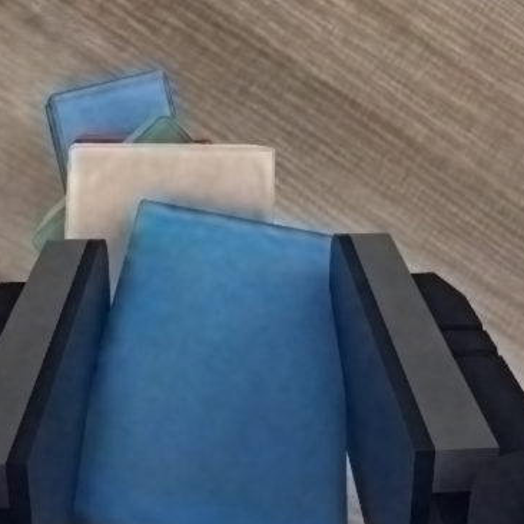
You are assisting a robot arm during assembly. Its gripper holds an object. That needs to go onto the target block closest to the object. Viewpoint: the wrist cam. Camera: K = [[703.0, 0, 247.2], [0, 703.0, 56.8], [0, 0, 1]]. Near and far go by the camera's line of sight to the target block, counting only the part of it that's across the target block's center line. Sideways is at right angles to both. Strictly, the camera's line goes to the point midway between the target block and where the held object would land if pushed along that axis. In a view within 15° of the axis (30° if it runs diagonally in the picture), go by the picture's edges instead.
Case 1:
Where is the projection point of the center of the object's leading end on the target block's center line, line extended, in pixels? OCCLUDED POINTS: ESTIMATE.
(175,252)
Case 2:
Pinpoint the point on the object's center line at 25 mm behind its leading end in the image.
(227,389)
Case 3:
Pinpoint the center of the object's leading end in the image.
(224,318)
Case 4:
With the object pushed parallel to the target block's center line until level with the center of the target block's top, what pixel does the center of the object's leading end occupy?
(219,310)
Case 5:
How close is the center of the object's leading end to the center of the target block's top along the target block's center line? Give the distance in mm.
Unclear from nearly end-on: roughly 0 to 8 mm. A side view would help.
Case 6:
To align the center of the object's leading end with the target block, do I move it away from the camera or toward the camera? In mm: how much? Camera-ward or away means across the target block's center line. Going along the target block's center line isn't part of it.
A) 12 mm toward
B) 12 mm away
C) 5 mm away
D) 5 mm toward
A
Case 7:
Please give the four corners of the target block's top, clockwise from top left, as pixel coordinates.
(67,145), (276,147), (273,345), (58,355)
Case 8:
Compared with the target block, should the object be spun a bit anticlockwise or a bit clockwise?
anticlockwise
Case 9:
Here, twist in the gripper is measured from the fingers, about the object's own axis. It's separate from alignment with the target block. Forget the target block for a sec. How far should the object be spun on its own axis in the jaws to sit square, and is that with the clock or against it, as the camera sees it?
11.8 degrees against the clock
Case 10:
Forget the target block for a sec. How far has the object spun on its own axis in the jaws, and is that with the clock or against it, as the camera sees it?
11.8 degrees with the clock
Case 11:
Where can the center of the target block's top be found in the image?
(172,247)
